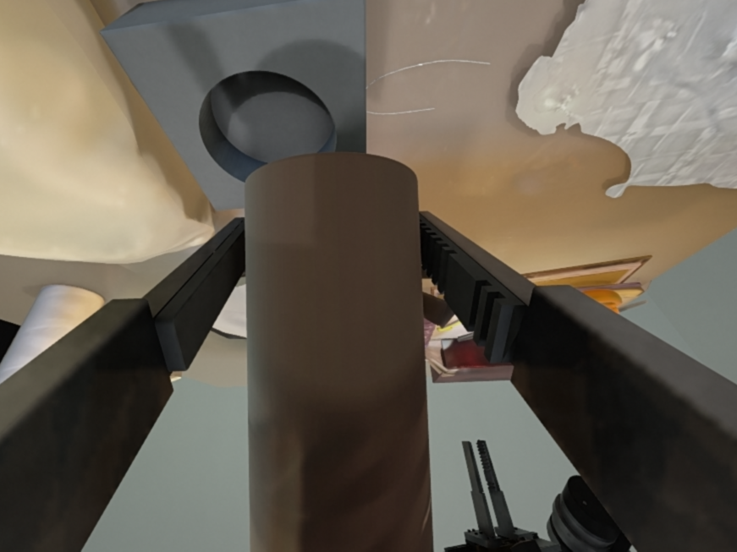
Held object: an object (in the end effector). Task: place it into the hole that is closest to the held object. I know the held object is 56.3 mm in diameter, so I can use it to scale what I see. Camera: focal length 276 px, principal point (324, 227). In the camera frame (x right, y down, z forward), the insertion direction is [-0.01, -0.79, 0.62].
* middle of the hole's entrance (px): (269, 141)
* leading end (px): (330, 187)
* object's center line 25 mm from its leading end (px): (332, 260)
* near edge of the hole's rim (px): (268, 71)
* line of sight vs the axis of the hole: 36 degrees
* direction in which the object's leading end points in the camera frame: [-0.03, -0.98, 0.18]
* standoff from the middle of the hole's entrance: 34.5 mm
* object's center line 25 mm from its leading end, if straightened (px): (332, 248)
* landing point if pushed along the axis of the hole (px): (328, 129)

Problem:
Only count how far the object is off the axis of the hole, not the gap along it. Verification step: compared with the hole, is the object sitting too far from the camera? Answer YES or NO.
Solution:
NO

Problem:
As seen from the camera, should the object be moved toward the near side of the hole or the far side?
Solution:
far

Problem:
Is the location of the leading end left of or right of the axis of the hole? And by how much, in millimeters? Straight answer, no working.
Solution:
24.2 mm right

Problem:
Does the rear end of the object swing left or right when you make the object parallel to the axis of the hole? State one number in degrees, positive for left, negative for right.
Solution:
5

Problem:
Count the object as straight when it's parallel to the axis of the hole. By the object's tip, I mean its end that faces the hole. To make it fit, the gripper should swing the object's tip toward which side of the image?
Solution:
Right

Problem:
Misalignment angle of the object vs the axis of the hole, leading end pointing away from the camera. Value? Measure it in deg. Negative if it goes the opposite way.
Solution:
-27

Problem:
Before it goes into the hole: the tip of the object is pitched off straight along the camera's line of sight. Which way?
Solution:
Toward the lens
